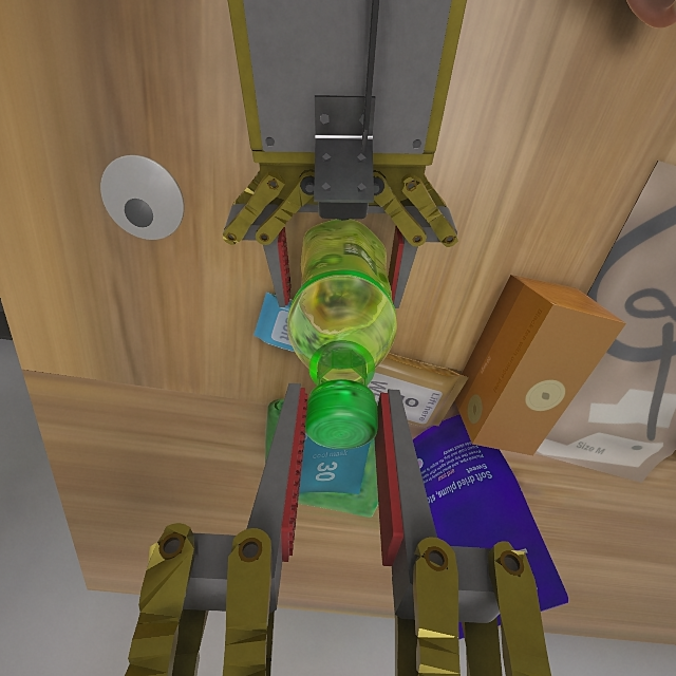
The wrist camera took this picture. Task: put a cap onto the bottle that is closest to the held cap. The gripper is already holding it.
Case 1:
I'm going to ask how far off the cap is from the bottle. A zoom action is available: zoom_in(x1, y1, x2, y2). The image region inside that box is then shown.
zoom_in(280, 320, 400, 440)
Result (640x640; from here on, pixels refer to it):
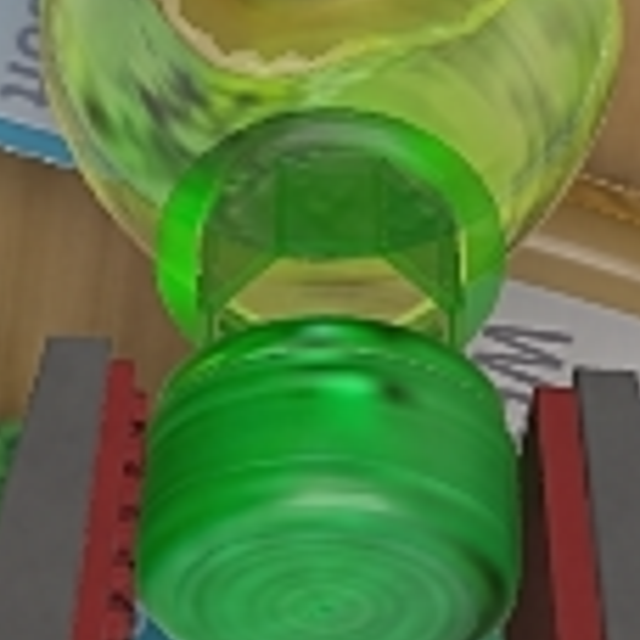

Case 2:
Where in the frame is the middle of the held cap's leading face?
(330,417)

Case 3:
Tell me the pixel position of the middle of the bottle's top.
(330,353)

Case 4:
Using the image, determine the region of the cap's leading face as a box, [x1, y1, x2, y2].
[156, 312, 503, 510]

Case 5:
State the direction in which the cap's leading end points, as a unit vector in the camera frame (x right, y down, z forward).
[0.03, -0.73, 0.68]

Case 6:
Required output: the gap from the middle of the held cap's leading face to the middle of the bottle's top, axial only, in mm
11

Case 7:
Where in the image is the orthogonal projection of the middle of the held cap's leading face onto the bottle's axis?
(331,439)

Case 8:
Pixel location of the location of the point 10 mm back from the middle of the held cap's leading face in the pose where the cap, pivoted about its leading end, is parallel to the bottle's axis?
(330,500)

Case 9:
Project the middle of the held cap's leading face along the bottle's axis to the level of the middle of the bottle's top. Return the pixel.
(329,332)

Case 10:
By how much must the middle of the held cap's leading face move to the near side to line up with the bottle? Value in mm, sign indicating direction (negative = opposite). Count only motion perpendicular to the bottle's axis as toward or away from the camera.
-2

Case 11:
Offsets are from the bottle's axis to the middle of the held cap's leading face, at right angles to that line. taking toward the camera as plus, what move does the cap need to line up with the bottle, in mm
-2 mm

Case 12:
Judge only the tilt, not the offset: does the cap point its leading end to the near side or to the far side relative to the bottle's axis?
Near side
